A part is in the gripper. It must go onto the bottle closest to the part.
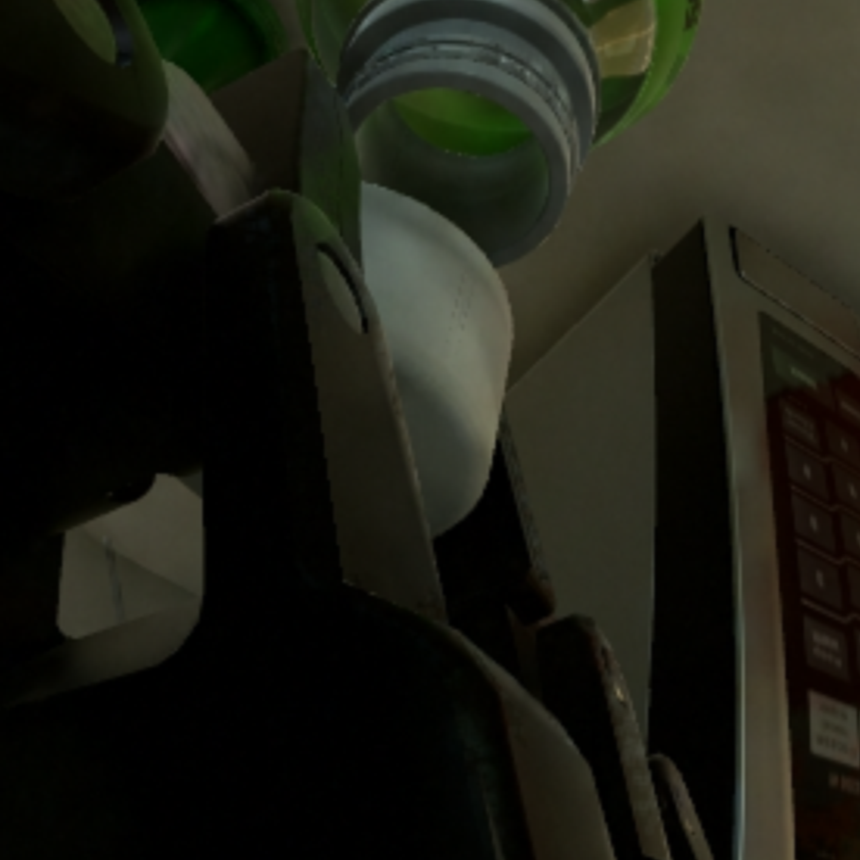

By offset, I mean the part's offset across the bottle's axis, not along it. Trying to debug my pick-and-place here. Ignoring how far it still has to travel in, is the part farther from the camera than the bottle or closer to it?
Farther
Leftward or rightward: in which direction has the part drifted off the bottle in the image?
Leftward
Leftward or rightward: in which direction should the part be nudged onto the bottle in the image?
Rightward
